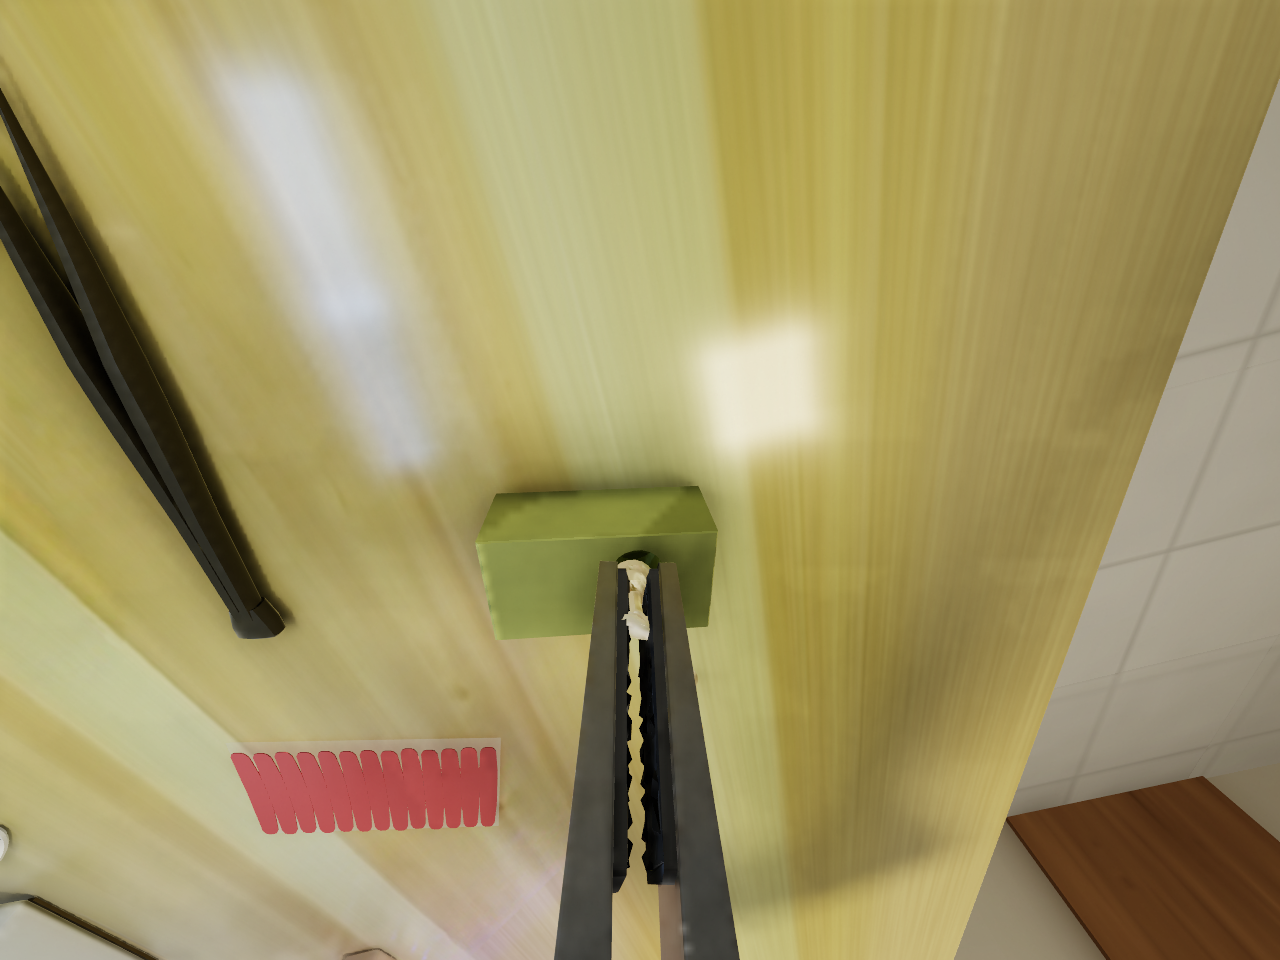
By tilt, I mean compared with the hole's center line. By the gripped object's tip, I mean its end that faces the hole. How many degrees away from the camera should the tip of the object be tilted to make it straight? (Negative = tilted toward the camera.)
-16°
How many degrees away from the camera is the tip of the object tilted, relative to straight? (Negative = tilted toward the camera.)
16°
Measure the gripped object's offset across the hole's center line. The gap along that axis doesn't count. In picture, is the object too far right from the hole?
No
